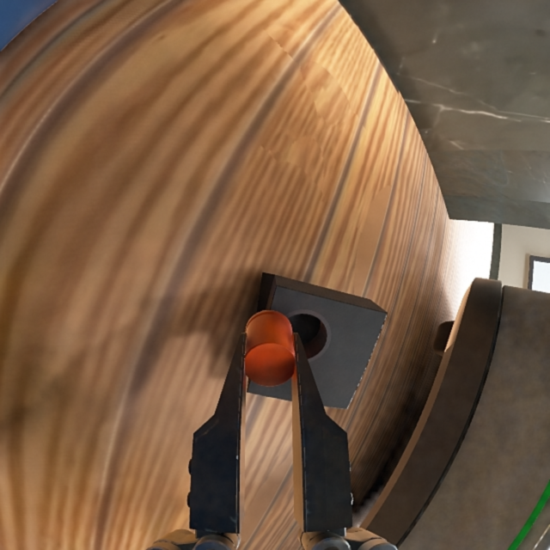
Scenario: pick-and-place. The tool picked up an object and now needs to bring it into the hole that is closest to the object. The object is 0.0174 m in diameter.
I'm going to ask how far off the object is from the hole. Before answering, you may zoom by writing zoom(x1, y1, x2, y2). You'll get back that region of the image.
zoom(140, 210, 370, 440)
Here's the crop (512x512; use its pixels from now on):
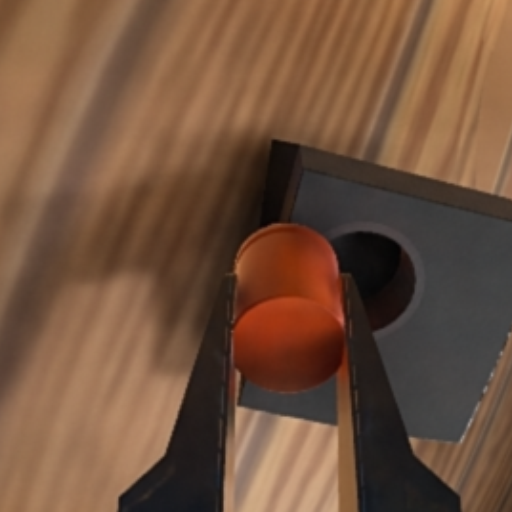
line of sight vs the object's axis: 26.5 deg
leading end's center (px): (286, 269)

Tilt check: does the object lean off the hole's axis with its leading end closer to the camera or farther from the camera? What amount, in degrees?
4.2 deg closer

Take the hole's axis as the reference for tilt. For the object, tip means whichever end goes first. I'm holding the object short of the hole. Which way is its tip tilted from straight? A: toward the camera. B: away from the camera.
A

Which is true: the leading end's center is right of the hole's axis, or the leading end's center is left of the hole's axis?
left

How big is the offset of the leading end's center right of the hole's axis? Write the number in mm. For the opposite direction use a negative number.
-12.1
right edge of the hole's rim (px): (415, 274)

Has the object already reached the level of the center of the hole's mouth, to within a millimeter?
yes
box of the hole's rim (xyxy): [303, 231, 415, 334]

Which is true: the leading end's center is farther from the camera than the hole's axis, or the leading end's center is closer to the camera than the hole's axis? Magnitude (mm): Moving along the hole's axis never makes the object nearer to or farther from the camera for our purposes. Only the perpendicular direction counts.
5.3 mm closer
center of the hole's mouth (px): (360, 284)
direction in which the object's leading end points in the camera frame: [-0.03, -0.25, 0.97]
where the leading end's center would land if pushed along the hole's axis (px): (286, 268)
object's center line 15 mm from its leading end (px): (287, 314)
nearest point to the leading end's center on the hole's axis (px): (360, 286)
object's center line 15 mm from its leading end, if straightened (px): (286, 308)
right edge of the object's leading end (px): (337, 261)
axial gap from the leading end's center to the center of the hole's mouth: 0.8 mm
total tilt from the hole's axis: 4.2 deg
